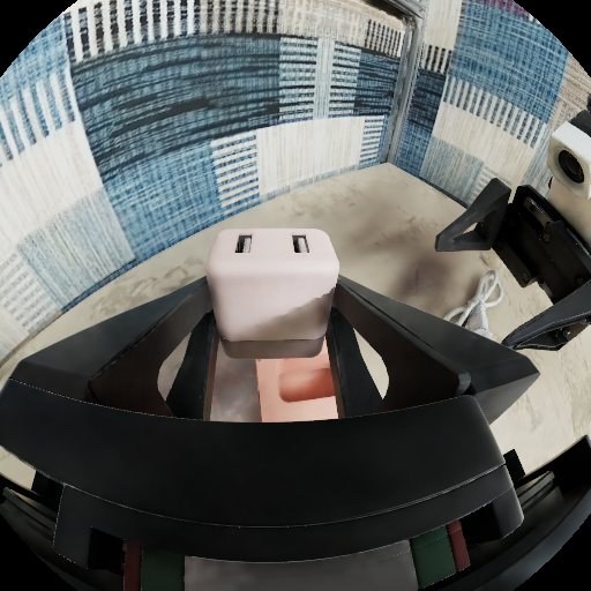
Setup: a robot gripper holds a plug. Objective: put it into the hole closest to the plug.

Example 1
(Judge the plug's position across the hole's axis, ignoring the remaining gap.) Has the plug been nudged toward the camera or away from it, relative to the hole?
Toward it

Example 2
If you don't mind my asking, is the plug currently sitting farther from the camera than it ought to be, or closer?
closer

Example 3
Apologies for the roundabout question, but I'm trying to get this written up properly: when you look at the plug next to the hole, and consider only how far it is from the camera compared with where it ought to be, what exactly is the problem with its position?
It's too close to the camera

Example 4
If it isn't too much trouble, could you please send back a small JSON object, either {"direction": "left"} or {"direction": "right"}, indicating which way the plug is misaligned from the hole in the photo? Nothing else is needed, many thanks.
{"direction": "left"}

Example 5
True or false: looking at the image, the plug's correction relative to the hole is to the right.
True

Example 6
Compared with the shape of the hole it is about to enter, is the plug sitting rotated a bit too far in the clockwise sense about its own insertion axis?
Yes

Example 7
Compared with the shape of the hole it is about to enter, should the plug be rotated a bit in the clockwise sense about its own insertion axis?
No

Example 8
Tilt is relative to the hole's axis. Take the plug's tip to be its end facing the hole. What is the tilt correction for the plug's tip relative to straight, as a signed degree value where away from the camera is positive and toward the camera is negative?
+12.1°

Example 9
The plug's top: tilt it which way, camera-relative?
Toward the camera.

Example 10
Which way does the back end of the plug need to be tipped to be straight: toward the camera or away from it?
The back end needs to be tipped toward the camera.
